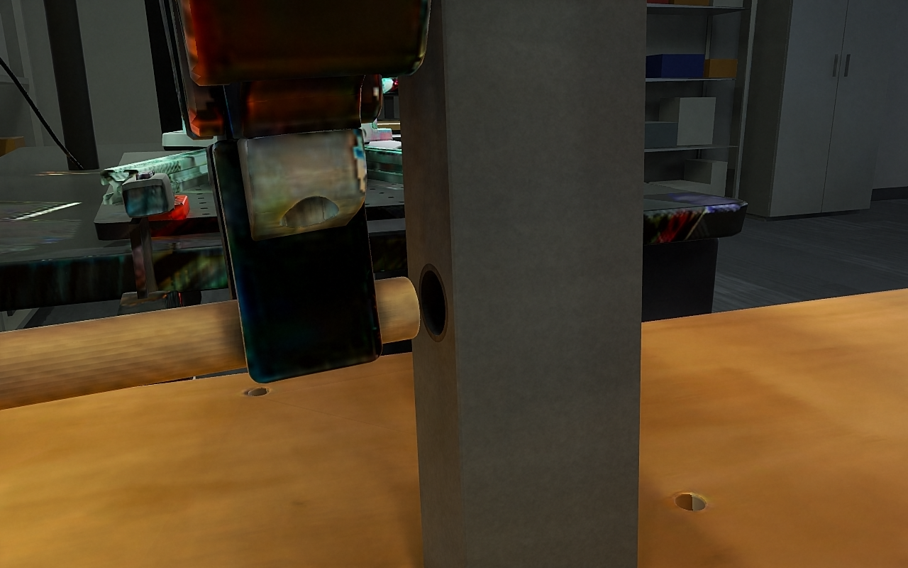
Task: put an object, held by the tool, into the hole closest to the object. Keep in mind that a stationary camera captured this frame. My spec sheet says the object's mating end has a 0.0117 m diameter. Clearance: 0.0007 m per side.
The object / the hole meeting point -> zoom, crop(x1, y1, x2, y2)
crop(370, 210, 520, 360)
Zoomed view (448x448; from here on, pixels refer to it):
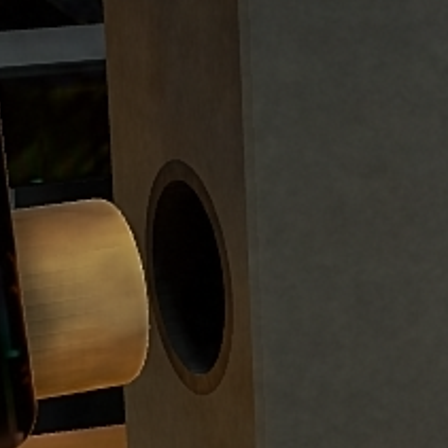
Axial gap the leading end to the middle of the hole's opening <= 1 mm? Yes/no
No
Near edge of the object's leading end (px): (149, 285)
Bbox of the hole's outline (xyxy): [152, 179, 225, 375]
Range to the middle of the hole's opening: 13.6 cm
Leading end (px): (121, 289)
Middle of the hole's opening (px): (187, 277)
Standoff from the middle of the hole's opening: 6.8 mm
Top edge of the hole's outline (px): (173, 179)
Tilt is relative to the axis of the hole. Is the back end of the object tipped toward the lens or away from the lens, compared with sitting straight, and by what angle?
Away from the lens, 2°
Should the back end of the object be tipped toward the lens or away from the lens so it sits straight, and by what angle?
Toward the lens, 2°
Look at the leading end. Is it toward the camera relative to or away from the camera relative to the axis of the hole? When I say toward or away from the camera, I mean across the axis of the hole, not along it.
Toward
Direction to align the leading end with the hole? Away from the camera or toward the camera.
Away
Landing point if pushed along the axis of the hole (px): (222, 275)
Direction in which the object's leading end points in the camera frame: [0.92, -0.14, 0.36]
